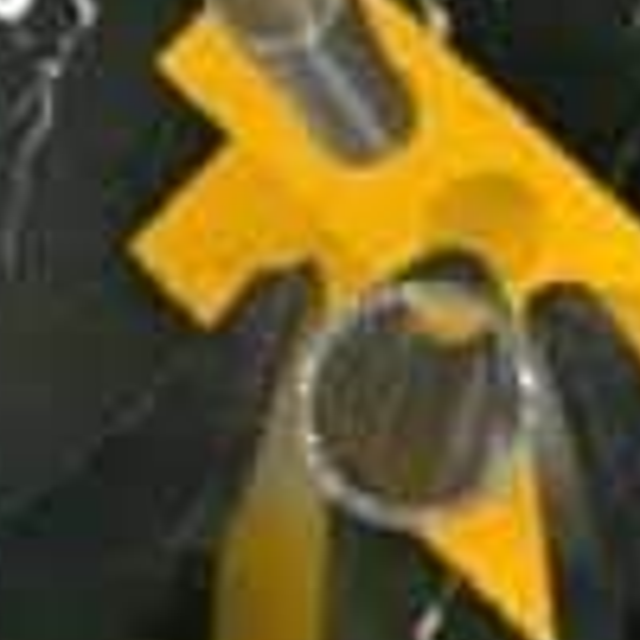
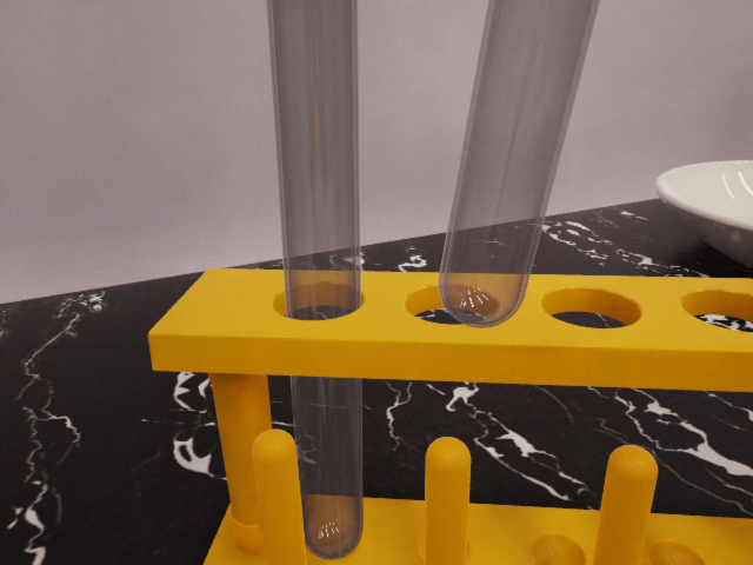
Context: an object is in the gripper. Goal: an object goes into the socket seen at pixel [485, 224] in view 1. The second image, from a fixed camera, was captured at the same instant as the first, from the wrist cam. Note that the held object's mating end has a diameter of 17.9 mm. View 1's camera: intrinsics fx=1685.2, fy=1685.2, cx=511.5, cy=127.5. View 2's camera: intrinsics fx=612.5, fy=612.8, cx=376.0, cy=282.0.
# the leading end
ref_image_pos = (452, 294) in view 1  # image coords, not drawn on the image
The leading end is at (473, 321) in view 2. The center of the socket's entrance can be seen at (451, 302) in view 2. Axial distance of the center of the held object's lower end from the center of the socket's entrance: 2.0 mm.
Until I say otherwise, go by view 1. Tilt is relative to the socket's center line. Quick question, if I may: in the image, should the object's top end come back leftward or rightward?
It should come back 3.6° leftward.
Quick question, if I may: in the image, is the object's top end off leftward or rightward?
It is off 3.6° rightward.
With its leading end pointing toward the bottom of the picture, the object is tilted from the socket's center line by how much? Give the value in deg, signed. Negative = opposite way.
-7.9
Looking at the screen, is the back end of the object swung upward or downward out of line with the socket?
downward
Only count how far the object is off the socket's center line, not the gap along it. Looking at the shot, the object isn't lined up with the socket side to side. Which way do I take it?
Right
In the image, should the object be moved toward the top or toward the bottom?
Top
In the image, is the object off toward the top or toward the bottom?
Bottom
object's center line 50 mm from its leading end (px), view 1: (447, 310)
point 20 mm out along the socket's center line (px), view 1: (479, 208)
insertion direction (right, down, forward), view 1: [0.04, 0.19, 0.98]
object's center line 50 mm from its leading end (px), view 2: (525, 80)
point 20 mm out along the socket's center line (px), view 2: (453, 221)
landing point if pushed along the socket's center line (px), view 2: (473, 329)
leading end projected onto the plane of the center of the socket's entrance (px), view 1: (452, 295)
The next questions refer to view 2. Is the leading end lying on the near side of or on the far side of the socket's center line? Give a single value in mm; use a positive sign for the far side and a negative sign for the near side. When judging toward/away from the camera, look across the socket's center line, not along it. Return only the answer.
-13.4
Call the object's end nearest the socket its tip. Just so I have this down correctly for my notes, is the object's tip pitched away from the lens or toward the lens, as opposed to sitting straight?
Away
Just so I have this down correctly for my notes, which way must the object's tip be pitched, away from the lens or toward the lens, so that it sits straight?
Toward
